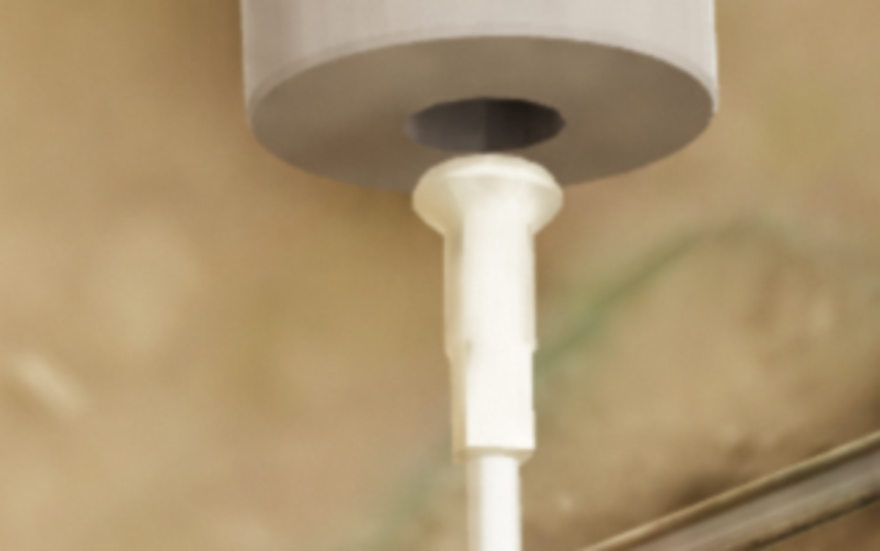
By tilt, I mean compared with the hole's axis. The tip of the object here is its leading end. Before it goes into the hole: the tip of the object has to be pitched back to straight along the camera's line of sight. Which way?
Toward the lens
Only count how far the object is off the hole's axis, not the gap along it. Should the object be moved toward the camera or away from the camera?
away from the camera
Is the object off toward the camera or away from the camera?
toward the camera
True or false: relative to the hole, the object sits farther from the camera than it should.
False
